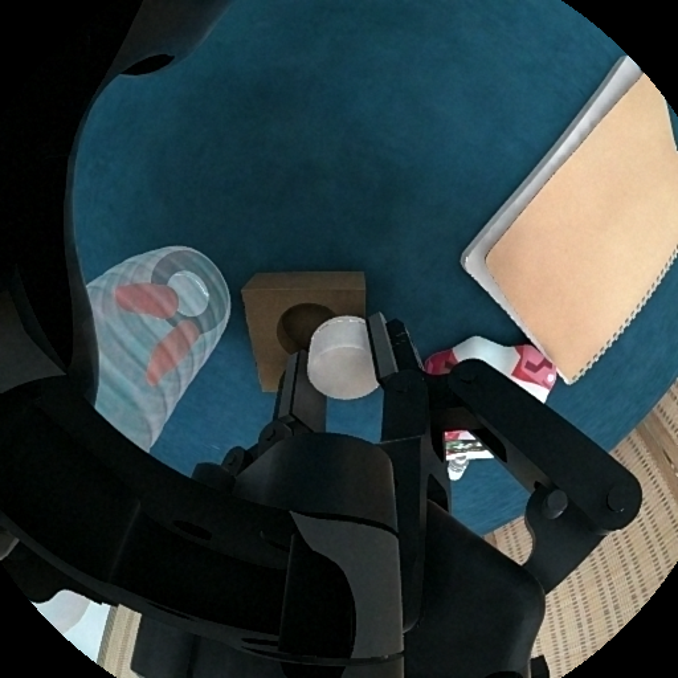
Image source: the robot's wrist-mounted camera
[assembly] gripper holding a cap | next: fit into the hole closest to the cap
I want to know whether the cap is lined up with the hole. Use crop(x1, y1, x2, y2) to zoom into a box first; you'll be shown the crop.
crop(240, 220, 460, 440)
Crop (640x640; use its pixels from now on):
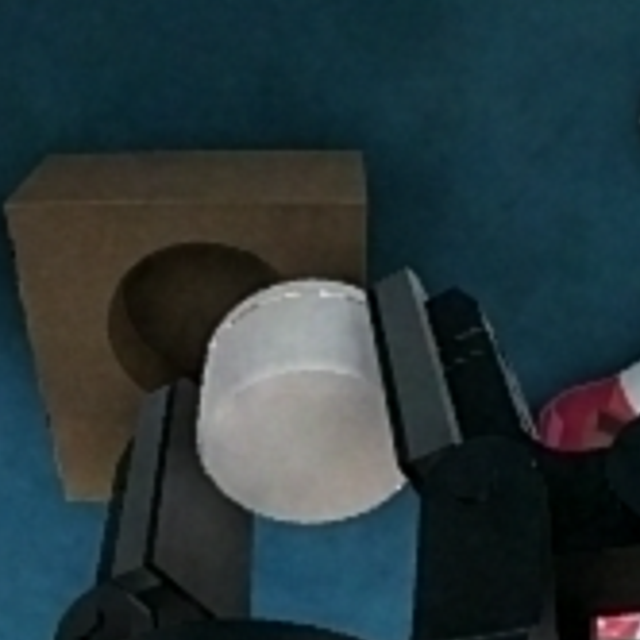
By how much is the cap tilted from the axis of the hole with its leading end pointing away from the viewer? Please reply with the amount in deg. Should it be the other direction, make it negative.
-4.7
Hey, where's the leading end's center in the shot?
(308, 364)
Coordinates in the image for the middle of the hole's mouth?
(205, 334)
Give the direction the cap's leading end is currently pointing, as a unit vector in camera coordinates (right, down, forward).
[-0.01, -0.60, 0.80]
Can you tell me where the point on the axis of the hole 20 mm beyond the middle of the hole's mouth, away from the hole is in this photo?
(188, 405)
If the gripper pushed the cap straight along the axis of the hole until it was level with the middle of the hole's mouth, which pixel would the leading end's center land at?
(309, 345)
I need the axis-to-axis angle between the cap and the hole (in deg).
6.0°
